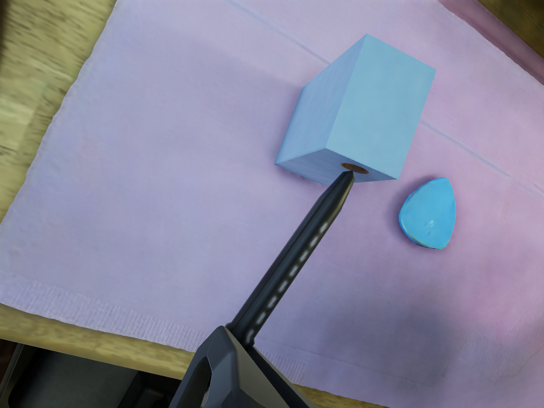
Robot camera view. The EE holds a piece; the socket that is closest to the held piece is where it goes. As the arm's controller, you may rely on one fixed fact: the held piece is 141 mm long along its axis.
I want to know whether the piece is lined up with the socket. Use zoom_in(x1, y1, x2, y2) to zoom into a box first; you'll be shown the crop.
zoom_in(270, 140, 400, 270)
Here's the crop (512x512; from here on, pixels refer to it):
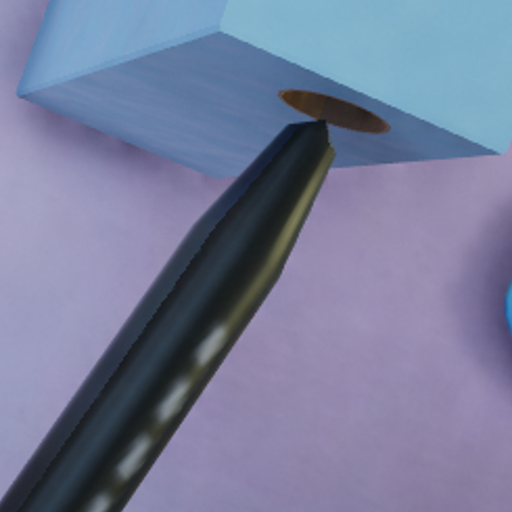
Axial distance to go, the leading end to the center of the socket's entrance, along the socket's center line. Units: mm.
2 mm
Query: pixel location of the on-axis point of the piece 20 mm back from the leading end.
(217, 277)
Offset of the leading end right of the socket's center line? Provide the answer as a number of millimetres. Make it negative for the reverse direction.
-1
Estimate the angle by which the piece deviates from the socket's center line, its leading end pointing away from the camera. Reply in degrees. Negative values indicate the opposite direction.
+6
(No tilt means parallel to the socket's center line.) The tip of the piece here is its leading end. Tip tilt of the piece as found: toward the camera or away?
As found, the tip is tilted 6° away from the camera.
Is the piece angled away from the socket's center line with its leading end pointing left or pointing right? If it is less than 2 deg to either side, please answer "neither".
Right
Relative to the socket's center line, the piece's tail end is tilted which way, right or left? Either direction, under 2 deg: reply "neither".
Left
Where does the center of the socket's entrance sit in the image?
(333, 111)
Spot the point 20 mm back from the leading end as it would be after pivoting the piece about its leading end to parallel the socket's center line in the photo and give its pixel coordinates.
(260, 302)
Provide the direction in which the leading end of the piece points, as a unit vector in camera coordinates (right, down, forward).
[0.57, -0.81, 0.13]
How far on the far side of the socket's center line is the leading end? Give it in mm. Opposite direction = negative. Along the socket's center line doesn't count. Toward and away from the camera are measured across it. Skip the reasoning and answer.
-6
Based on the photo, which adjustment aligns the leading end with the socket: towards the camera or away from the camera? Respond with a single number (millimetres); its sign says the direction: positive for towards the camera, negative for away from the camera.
-6
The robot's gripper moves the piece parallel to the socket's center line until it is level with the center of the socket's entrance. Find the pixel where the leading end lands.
(333, 98)
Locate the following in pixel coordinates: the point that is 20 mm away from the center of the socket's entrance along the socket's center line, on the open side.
(270, 288)
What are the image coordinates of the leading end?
(325, 119)
